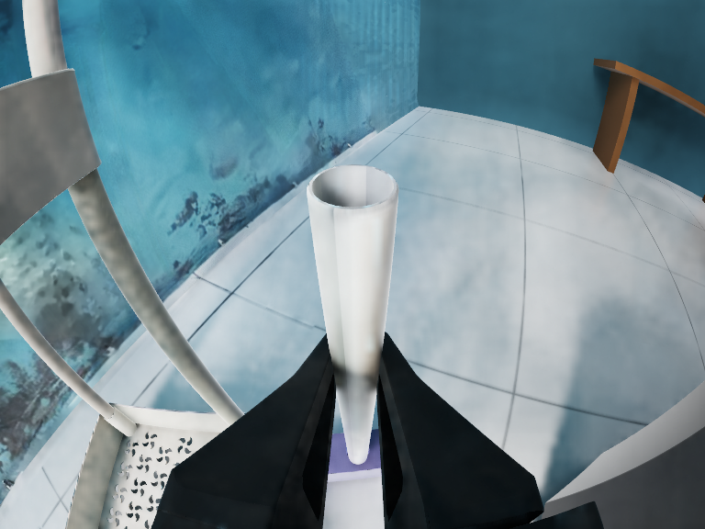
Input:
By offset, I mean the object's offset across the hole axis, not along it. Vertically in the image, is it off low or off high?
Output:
Low
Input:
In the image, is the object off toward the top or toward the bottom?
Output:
Bottom
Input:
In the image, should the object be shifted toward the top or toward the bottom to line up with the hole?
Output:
Toward the top
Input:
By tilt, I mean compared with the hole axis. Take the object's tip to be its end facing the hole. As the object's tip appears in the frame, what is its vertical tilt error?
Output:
Tip tilted up
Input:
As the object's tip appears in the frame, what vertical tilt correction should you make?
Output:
Tip tilted down
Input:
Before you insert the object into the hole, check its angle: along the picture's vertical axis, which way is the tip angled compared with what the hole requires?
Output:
Up
